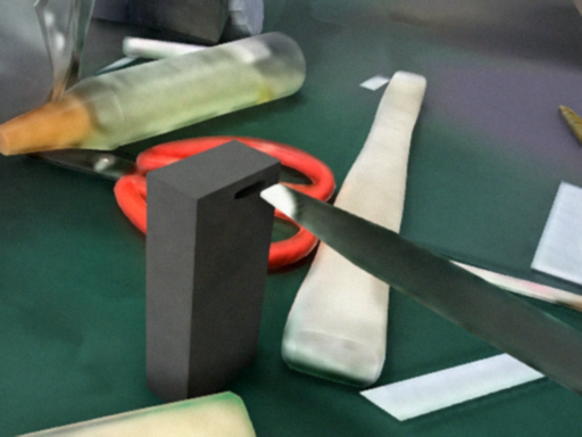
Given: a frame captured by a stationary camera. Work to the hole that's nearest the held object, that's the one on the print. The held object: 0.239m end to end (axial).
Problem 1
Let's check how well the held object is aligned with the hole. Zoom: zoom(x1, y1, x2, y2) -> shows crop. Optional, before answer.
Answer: zoom(170, 60, 400, 290)
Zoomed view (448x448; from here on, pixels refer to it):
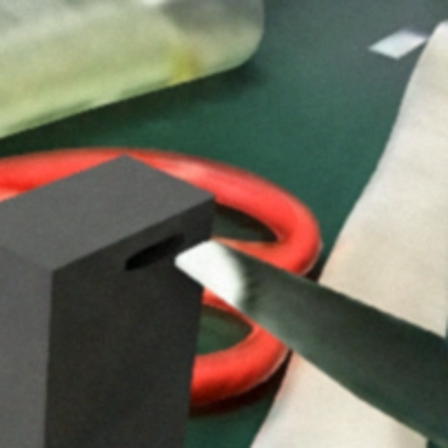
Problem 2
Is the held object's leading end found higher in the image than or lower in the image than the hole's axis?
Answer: Higher
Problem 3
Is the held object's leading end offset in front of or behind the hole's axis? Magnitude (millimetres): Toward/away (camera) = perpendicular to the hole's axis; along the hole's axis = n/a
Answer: Behind, 4.4 mm
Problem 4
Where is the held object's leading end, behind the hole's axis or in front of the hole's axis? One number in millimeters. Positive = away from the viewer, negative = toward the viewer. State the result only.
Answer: 4.4
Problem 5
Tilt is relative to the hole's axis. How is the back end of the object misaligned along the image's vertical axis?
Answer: Tilted down
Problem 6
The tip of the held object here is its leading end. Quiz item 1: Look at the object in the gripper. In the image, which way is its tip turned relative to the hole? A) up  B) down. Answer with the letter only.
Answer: A
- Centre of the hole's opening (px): [155, 253]
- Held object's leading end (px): [194, 251]
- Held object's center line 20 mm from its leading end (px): [313, 317]
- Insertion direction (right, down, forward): [-0.79, -0.40, 0.47]
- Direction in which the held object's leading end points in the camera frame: [-0.78, -0.45, 0.44]
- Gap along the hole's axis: 2.7 mm
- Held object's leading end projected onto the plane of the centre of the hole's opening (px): [178, 244]
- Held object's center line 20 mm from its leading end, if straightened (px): [315, 309]
